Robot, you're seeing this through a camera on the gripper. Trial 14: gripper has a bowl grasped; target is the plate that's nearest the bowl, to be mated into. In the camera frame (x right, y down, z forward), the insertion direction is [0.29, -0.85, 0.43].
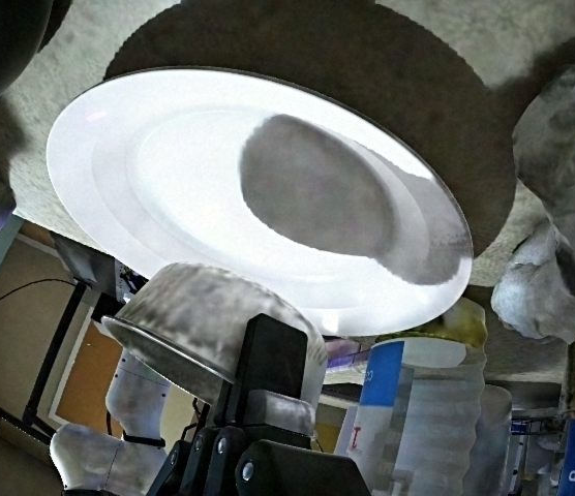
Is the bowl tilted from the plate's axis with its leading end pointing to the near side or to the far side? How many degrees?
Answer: 6.7° to the far side

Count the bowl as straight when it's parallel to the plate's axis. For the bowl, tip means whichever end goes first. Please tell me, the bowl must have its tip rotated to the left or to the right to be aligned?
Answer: To the left.

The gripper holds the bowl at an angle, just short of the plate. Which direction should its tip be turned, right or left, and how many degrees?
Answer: Left, 10.7 degrees

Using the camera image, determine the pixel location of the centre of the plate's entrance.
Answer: (239,261)

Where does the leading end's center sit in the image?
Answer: (243,316)

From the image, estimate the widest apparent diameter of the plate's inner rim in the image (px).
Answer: 435

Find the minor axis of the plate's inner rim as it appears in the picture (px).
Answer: 227

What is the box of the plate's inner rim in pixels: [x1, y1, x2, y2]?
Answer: [50, 74, 466, 332]

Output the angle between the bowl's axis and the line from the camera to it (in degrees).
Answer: 69.1

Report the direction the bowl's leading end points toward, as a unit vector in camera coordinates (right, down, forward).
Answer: [0.44, -0.73, 0.52]

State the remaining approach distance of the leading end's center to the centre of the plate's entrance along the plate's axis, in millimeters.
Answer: 29 mm

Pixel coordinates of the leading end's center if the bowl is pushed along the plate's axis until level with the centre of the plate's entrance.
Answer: (259,266)
